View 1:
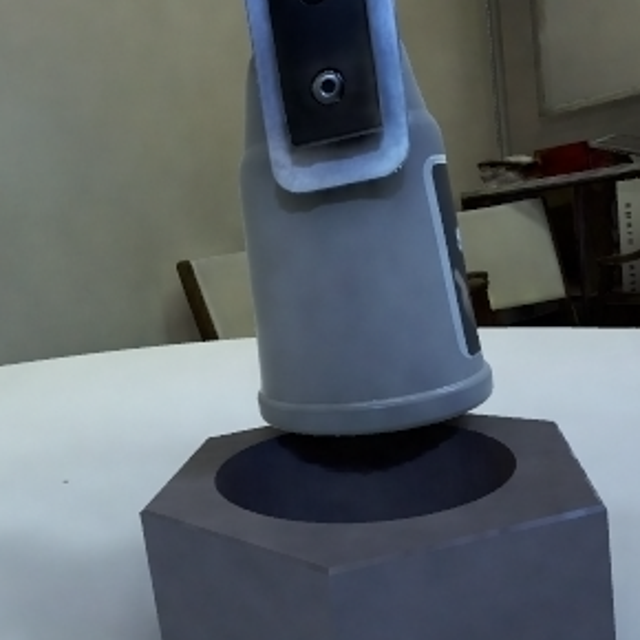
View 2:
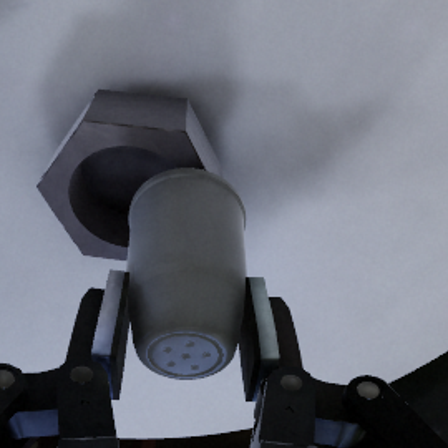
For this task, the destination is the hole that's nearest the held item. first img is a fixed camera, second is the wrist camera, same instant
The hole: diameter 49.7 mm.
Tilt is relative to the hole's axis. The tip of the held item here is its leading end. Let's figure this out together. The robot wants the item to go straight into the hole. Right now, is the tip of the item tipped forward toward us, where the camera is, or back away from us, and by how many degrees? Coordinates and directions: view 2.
Back away from us, 2 degrees.

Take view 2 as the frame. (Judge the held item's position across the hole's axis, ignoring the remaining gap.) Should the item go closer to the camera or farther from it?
Closer

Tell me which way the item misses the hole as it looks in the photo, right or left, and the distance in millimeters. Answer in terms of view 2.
Right, 23.3 millimeters

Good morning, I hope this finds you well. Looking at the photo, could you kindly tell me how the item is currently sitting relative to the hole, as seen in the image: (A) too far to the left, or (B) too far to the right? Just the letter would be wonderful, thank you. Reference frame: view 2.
B
